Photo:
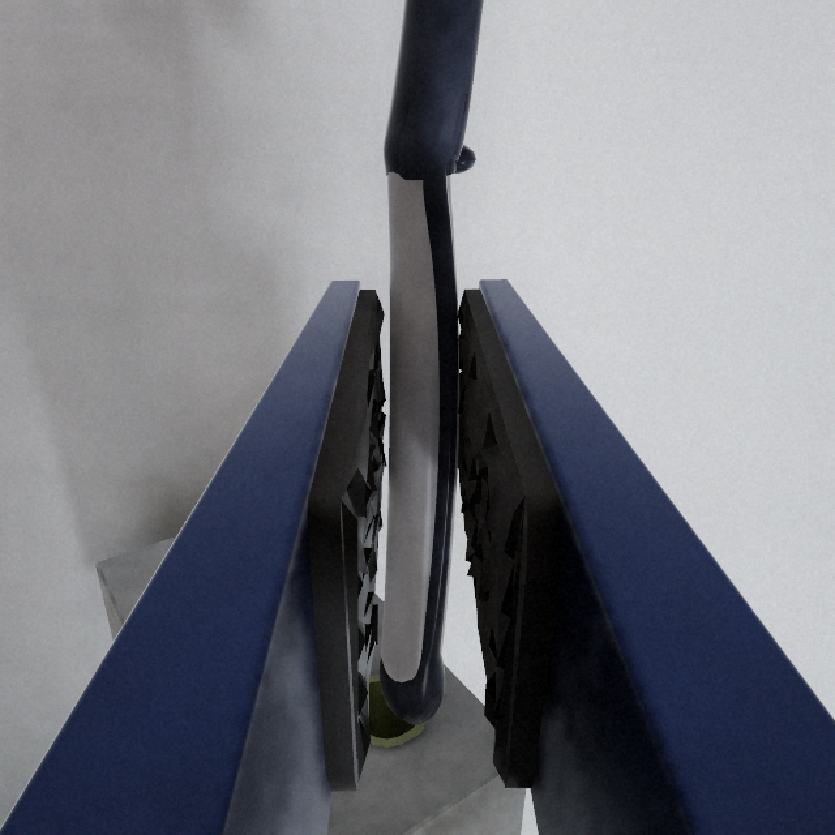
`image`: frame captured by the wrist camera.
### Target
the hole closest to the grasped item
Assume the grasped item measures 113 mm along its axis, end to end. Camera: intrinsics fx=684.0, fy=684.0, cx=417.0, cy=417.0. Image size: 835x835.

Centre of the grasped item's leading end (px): (411, 704)
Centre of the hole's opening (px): (385, 708)
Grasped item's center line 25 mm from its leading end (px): (414, 579)
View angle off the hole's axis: 42°
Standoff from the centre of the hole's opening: 9.7 mm
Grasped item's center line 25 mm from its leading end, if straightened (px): (413, 578)
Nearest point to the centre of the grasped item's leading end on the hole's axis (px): (384, 666)
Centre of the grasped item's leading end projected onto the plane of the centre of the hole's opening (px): (410, 746)
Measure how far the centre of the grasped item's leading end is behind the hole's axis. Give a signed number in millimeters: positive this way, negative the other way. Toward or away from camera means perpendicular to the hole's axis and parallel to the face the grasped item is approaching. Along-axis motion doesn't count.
-8.0
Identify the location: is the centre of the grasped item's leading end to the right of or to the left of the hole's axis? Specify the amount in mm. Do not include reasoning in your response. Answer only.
4.4 mm right
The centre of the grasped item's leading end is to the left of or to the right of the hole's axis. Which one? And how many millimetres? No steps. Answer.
4.4 mm right
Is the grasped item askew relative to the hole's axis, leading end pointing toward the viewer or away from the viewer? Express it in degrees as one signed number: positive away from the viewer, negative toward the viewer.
1
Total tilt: 1°
